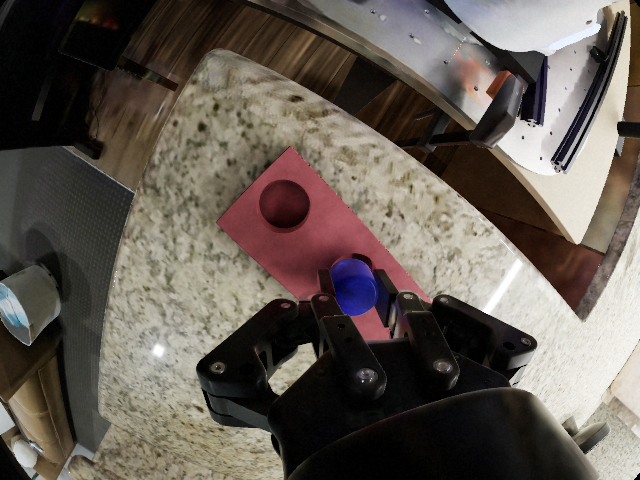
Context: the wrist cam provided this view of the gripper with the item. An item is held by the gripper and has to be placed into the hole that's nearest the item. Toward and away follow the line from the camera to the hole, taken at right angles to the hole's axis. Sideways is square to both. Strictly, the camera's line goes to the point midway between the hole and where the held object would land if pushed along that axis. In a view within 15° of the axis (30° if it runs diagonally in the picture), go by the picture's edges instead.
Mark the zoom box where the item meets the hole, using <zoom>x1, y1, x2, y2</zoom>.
<zoom>300, 200, 410, 310</zoom>
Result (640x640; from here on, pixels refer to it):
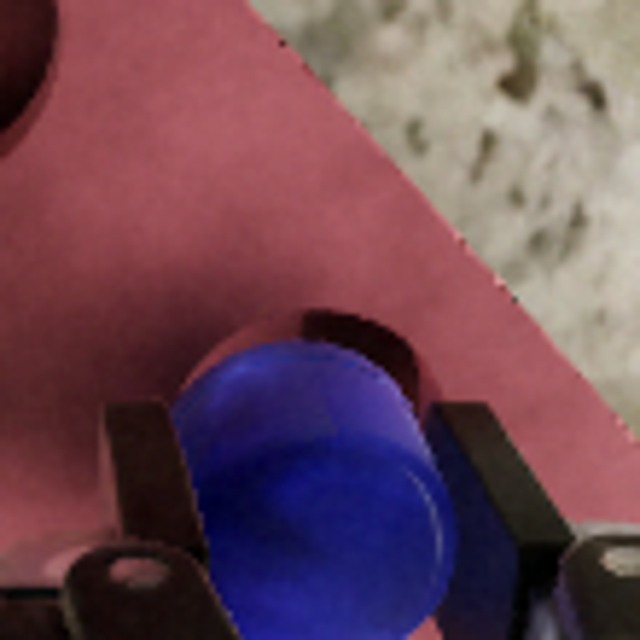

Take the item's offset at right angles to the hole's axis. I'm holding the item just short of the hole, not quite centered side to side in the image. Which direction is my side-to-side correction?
Rightward.

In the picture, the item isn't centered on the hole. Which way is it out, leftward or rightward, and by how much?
Leftward, 3 mm
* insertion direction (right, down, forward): [-0.07, -0.28, 0.96]
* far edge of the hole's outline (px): [357, 561]
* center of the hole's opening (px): [308, 447]
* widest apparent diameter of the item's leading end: 269 px
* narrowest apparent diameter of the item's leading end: 230 px
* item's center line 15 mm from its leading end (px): [307, 529]
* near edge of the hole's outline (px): [254, 323]

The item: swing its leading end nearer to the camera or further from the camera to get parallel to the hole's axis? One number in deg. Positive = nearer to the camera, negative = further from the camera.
-4

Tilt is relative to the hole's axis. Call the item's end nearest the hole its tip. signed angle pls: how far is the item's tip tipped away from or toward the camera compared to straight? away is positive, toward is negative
-4°
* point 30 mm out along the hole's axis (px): [361, 564]
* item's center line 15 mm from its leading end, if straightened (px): [309, 519]
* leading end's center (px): [285, 461]

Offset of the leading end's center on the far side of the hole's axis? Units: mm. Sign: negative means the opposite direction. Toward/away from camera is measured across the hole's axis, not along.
-3

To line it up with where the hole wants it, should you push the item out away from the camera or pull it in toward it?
Push out
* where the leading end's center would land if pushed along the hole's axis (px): [274, 433]
